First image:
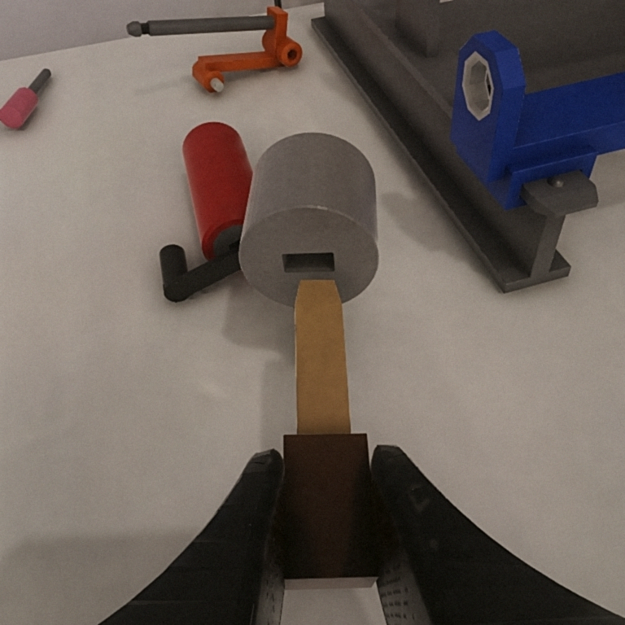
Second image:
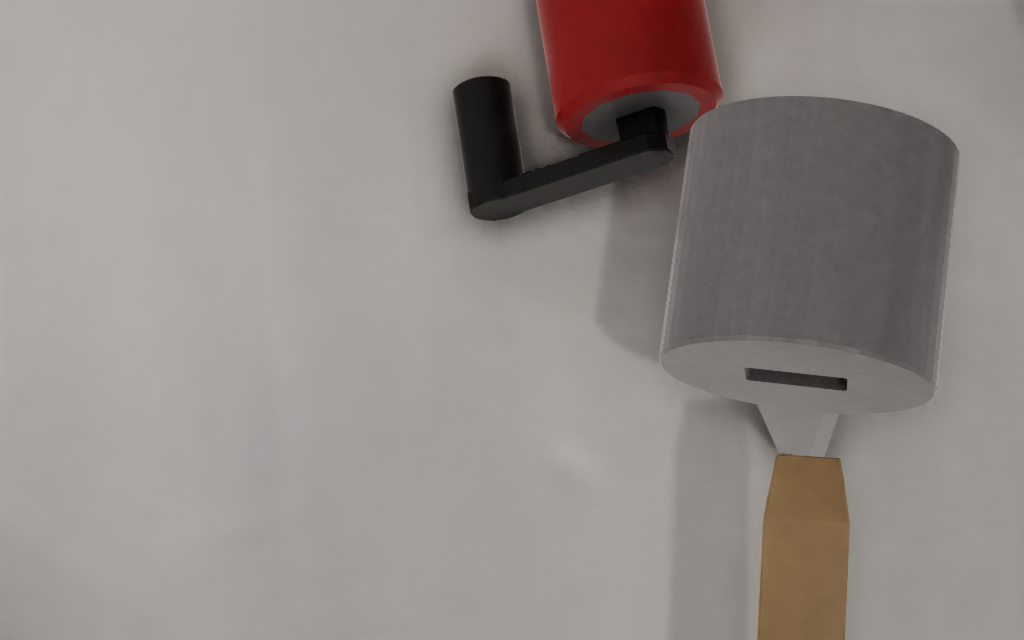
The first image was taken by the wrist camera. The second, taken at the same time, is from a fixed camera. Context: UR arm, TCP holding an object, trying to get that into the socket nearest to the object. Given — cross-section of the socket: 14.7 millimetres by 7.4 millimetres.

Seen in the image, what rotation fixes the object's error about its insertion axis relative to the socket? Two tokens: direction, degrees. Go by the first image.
anticlockwise 6
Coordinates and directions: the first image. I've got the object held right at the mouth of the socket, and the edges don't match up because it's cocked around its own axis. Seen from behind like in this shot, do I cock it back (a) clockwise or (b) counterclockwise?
b
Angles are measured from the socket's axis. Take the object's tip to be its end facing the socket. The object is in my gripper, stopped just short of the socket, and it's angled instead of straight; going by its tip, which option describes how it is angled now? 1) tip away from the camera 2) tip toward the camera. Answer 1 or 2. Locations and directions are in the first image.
2
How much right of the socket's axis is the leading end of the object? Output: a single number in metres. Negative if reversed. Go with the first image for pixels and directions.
0.0026
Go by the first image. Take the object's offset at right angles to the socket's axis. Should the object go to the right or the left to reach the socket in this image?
The left
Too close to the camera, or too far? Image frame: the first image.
Too close.
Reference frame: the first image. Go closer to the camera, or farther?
Farther.
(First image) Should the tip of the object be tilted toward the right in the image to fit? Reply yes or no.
yes
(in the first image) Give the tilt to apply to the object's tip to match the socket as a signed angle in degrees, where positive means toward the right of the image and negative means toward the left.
+4°
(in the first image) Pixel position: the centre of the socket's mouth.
(308, 262)
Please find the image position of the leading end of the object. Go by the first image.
(317, 281)
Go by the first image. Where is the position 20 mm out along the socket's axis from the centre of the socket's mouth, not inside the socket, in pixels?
(305, 315)
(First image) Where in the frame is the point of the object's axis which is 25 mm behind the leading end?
(320, 363)
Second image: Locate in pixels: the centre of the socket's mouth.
(795, 379)
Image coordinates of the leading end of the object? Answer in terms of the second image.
(808, 456)
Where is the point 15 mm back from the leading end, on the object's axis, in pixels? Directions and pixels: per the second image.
(803, 563)
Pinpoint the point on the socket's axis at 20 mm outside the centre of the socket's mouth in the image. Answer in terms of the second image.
(779, 514)
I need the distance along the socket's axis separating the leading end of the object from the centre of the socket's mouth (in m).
0.0121
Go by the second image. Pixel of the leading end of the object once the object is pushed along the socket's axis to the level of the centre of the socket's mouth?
(817, 373)
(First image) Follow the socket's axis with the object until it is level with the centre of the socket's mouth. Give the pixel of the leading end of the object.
(318, 250)
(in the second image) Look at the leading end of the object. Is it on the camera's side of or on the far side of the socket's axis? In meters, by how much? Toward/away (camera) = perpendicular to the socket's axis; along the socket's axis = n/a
0.0047 m to the camera's side
